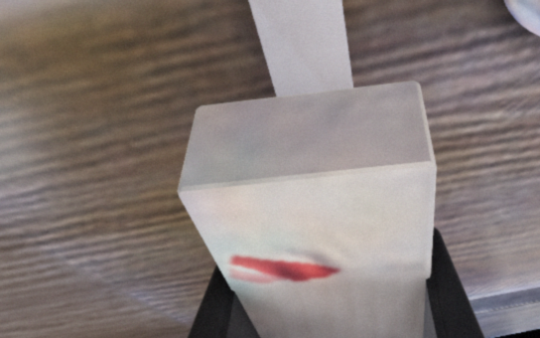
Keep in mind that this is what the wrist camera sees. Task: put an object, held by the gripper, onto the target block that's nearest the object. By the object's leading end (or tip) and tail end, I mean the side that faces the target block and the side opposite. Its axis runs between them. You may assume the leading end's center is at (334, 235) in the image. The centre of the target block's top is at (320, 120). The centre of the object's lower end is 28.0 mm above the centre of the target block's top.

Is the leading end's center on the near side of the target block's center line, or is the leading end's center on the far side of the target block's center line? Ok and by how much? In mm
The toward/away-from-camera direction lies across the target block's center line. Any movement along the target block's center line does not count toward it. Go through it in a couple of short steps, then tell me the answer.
Leading end at (334, 235), target block at (320, 120)
Gap along the axis ≈ 28.0 mm
Pushed straight on, it lands at (319, 127)
Its miss has a component of 6.7 px to the far side
Scale that way ≈ 3.82 px/mm
Offset = 6.7 / 3.82 = 1.8 mm
Answer: 1.8 mm to the far side
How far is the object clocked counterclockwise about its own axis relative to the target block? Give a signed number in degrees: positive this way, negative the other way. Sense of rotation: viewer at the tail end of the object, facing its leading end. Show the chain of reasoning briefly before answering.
Across its leading end, its midline runs from (251, 241) to (418, 229)
Matched to the target block, that would run from (251, 242) to (418, 228)
So it's rolled about 1° clockwise
Answer: -1
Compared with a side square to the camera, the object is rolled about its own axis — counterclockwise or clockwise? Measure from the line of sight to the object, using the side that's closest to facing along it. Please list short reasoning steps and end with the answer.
Across its leading end, its midline runs from (251, 241) to (418, 229)
Square to the camera, that would run from (249, 234) to (417, 236)
So it's rolled about 8° counterclockwise
Answer: counterclockwise
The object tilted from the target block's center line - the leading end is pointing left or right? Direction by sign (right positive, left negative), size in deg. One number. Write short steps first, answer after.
Leading end at (334, 235)
10 mm back along its center line: (333, 285)
If it were straight, that would be at (340, 284)
The difference has a component of 7.0 px left
At about 6.22 px/mm, that's 7.0 / 6.22 = 1.1 mm
Its tail end leans asin(1.1 / 10) = 6° that way, so its leading end points right
Answer: 6
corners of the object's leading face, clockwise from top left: (188, 100), (420, 78), (417, 313), (287, 321)
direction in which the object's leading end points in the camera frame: [-0.02, -0.80, 0.60]
